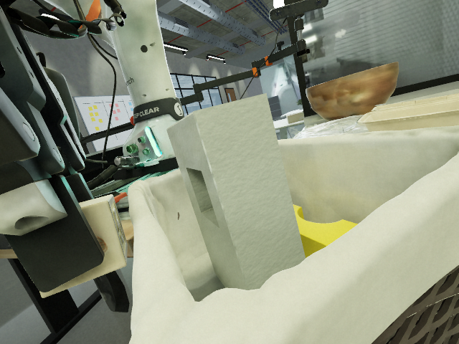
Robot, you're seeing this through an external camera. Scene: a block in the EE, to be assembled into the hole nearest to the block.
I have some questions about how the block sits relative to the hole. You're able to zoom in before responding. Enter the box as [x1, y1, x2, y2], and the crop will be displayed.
[60, 90, 250, 280]
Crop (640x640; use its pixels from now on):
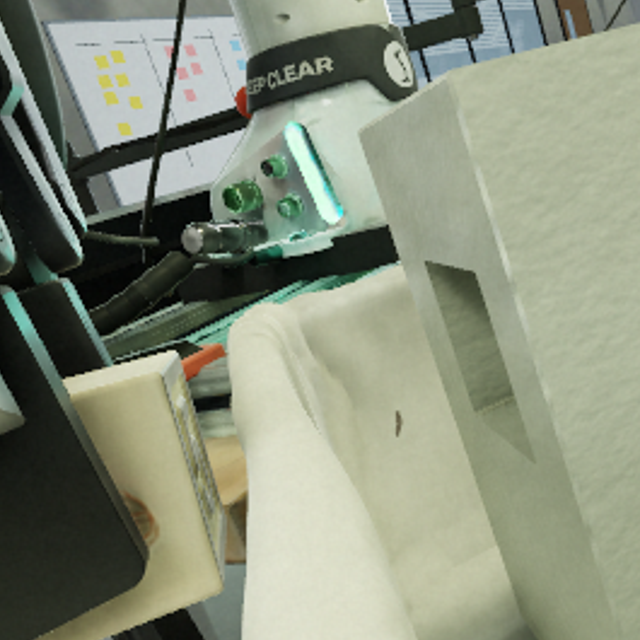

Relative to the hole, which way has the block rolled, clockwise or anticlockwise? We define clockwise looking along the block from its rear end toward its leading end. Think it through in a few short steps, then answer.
Across its leading end, its midline runs from (170, 358) to (227, 553)
Matched to the hole, that would run from (169, 359) to (227, 551)
So it's rolled about 4° anticlockwise
Answer: Anticlockwise

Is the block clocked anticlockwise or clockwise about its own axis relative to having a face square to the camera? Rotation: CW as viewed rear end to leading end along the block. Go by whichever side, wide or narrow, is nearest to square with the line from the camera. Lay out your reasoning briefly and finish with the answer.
Across its leading end, its midline runs from (170, 358) to (227, 553)
Square to the camera, that would run from (172, 358) to (226, 559)
So it's rolled about 12° clockwise
Answer: Clockwise

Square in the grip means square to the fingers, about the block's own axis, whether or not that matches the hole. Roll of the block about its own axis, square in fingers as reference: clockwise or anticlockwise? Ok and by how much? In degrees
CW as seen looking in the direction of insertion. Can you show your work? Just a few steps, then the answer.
Across its leading end, its midline runs from (170, 358) to (227, 553)
Square in the fingers, that would run from (169, 358) to (227, 552)
So it's rolled about 2° anticlockwise
Answer: 2 degrees anticlockwise
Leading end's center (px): (199, 457)
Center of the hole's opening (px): (475, 354)
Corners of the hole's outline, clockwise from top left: (423, 260), (475, 271), (537, 466), (475, 416)
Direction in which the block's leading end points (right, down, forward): [0.88, -0.25, 0.40]
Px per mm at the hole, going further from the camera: 1.3
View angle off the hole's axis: 77 degrees

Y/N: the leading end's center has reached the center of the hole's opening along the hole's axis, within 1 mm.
No
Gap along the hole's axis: 43.4 mm
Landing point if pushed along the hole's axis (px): (475, 345)
